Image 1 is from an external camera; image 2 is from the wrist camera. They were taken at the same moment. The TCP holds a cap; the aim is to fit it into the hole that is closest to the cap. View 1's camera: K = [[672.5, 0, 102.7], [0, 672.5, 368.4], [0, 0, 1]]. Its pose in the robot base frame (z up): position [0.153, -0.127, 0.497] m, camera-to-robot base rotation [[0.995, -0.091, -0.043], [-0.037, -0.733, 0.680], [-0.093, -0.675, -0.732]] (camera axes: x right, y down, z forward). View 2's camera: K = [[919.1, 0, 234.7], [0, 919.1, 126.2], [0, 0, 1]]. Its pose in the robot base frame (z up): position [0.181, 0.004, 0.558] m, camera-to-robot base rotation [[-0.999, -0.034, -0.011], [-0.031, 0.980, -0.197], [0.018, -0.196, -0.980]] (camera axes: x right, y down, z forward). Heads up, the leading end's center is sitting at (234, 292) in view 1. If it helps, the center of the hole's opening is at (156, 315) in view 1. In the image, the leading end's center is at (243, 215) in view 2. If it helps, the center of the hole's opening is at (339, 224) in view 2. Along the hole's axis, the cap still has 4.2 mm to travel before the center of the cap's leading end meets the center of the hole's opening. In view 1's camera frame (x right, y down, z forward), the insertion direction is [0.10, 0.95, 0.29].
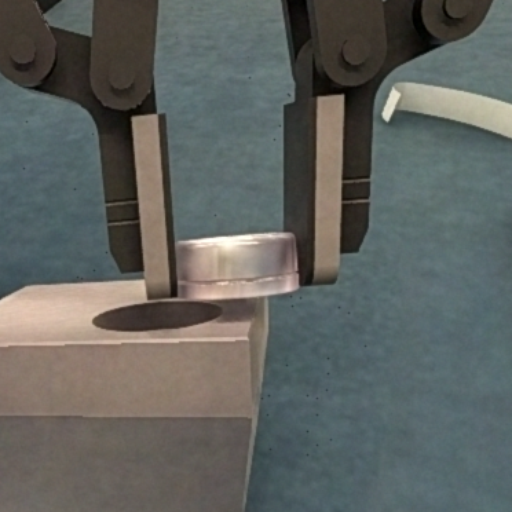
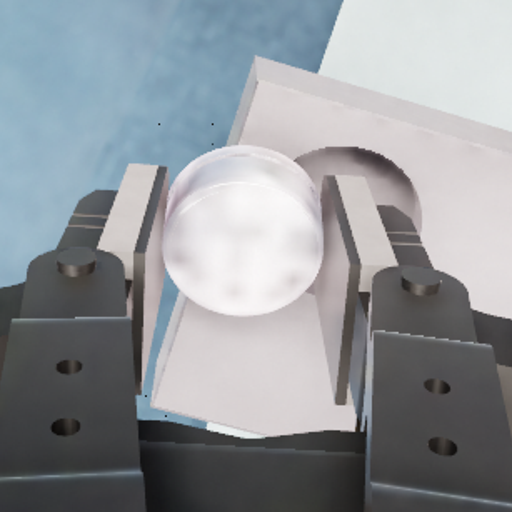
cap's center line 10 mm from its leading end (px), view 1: (232, 247)
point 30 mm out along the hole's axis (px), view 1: (146, 181)
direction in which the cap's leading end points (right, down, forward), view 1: [0.09, 0.98, 0.19]
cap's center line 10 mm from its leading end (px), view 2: (242, 245)
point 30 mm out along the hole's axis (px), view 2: (360, 307)
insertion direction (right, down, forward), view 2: [0.00, -0.32, 0.95]
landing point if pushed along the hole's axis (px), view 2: (243, 205)
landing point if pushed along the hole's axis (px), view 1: (235, 310)
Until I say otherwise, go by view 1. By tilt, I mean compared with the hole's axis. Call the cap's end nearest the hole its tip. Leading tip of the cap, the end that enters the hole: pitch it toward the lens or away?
Away
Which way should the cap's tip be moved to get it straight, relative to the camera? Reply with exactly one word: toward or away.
away
